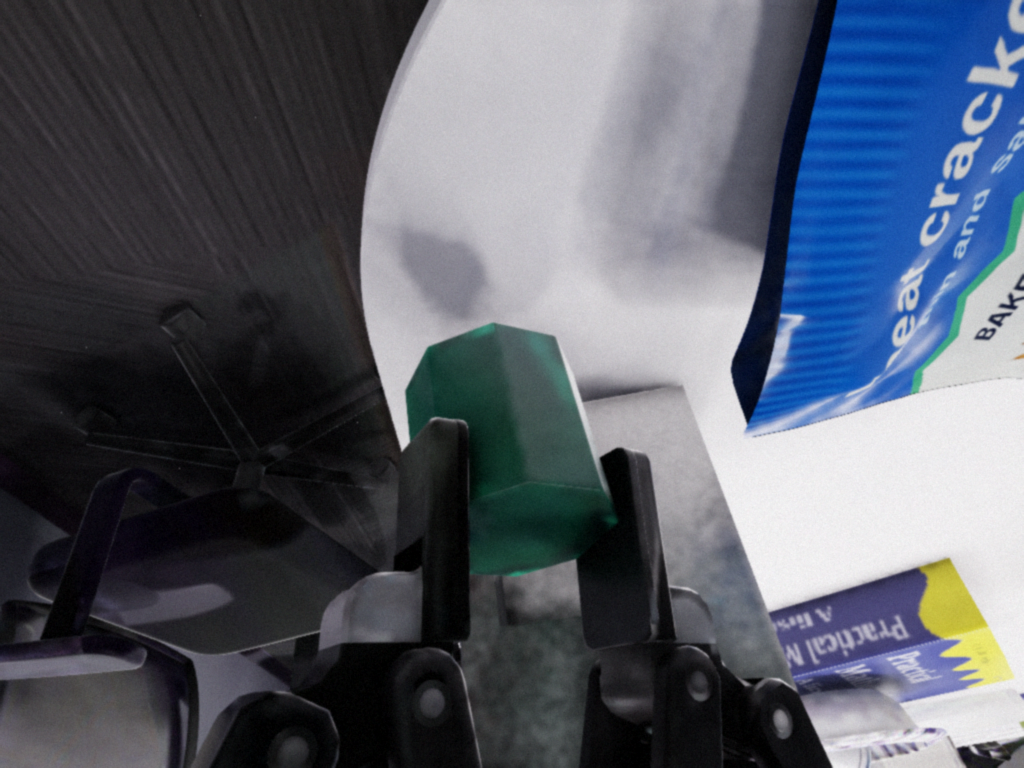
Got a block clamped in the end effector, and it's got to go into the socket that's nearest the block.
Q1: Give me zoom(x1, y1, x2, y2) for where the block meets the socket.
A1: zoom(340, 320, 710, 690)
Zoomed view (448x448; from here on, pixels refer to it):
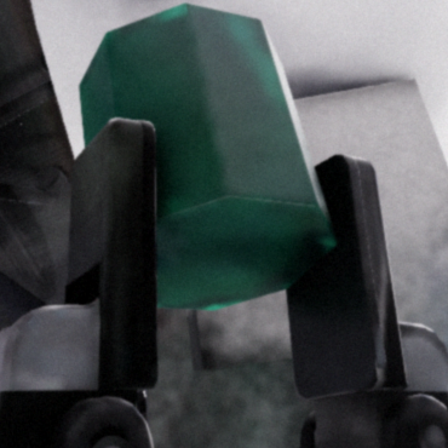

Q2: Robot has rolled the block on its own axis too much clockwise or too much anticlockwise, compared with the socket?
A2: anticlockwise

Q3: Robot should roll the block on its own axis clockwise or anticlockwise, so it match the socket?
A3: clockwise

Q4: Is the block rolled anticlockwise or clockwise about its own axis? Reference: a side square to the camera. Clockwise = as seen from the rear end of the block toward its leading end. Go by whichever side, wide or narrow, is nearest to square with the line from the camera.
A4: Clockwise
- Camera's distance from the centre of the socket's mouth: 18.3 cm

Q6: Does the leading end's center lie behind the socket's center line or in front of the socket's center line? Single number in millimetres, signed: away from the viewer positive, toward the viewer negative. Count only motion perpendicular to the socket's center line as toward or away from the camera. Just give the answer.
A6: -1
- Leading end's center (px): (231, 204)
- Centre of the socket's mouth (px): (267, 265)

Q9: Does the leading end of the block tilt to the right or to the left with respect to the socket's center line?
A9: Right

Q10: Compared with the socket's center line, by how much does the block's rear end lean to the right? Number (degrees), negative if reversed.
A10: -12
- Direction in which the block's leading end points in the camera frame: [0.33, 0.55, 0.77]

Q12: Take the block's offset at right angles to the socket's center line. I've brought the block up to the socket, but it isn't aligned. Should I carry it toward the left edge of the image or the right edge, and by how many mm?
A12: The right edge, 5 mm
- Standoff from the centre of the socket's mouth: 35 mm
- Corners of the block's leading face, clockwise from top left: (173, 137), (253, 108), (301, 285), (205, 315)
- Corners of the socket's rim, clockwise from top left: (174, 199), (331, 171), (376, 343), (193, 375)
